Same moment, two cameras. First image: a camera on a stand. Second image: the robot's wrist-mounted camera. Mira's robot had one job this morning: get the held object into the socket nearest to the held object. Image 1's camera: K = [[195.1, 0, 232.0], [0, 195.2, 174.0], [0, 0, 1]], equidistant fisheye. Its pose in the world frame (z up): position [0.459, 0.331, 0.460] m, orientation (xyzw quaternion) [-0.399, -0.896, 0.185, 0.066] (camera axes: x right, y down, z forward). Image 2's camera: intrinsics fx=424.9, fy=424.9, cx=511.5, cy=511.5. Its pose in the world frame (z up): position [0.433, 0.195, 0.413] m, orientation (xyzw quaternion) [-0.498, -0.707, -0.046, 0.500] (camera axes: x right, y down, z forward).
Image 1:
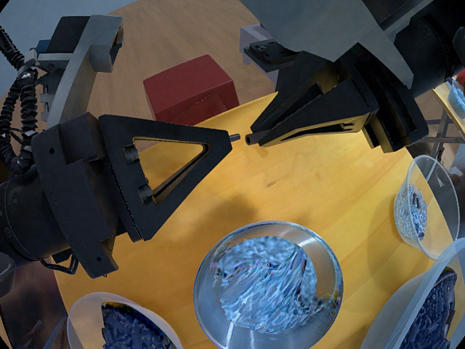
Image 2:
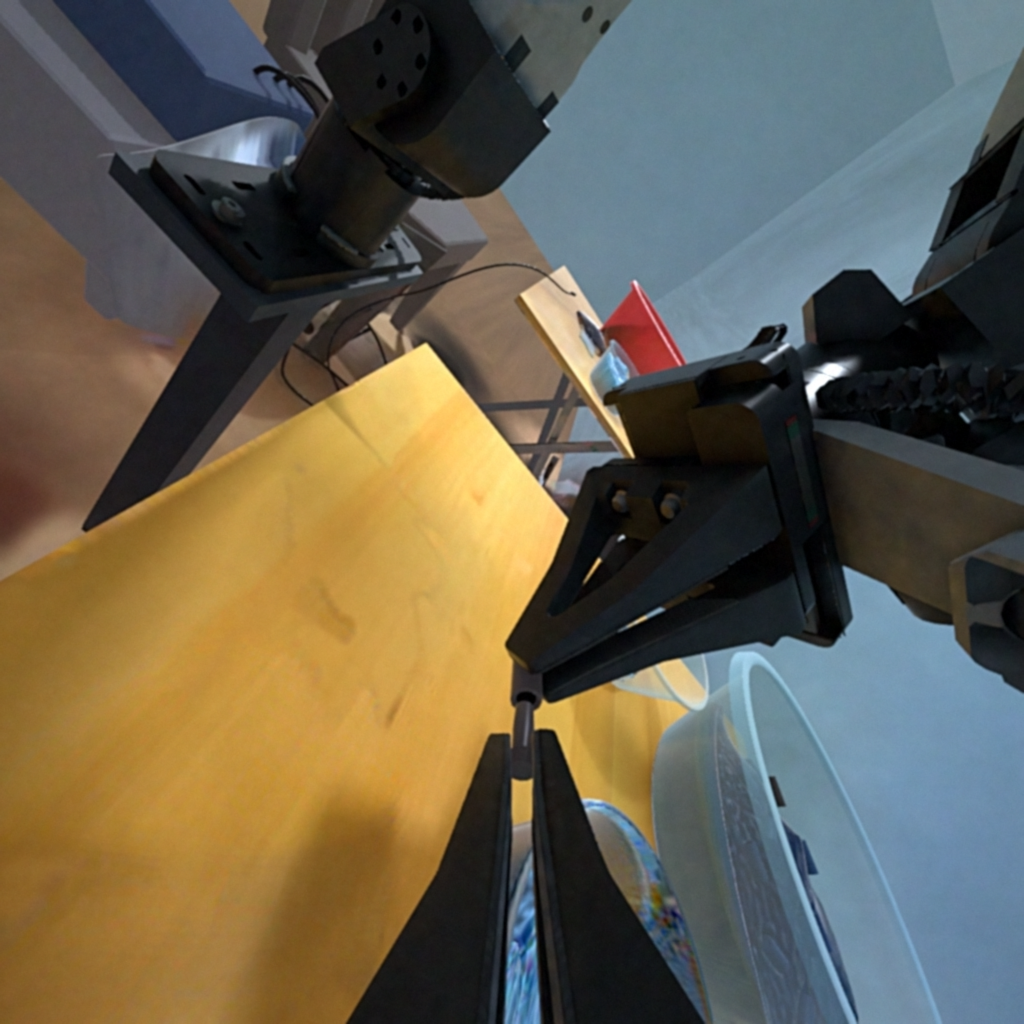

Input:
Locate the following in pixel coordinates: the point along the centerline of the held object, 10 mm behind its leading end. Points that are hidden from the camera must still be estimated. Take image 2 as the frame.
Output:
[522, 745]

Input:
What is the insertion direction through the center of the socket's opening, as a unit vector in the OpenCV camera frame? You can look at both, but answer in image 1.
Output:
[0.89, -0.28, 0.36]

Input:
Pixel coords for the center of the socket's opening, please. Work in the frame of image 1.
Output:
[248, 140]

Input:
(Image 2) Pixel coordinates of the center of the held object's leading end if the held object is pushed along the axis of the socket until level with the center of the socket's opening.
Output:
[525, 688]

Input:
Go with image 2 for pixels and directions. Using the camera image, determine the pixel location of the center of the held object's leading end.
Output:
[524, 708]

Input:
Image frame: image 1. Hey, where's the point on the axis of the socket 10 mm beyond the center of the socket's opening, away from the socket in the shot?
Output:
[236, 143]

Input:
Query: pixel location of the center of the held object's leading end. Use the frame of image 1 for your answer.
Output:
[239, 136]

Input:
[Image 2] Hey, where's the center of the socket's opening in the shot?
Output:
[526, 700]

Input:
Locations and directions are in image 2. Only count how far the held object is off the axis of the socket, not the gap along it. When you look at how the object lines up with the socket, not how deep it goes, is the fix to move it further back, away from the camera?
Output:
Yes

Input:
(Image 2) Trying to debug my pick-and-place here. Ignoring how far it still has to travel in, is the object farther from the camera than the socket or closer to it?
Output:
Closer

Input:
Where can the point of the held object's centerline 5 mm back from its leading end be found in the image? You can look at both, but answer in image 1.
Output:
[232, 138]

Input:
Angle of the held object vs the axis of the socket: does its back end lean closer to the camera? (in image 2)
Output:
No

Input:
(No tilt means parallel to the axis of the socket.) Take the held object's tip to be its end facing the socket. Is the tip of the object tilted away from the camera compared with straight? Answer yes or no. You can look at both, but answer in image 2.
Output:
no

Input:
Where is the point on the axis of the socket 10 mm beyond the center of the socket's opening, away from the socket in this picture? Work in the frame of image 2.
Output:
[524, 732]

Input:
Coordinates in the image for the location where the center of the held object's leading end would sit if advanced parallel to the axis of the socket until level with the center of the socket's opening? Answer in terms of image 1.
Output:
[246, 134]

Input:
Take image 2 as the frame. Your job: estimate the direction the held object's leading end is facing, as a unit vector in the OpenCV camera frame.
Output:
[0.07, -0.41, 0.91]

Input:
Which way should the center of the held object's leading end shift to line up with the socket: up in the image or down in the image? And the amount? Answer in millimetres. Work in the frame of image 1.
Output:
4.2 mm down
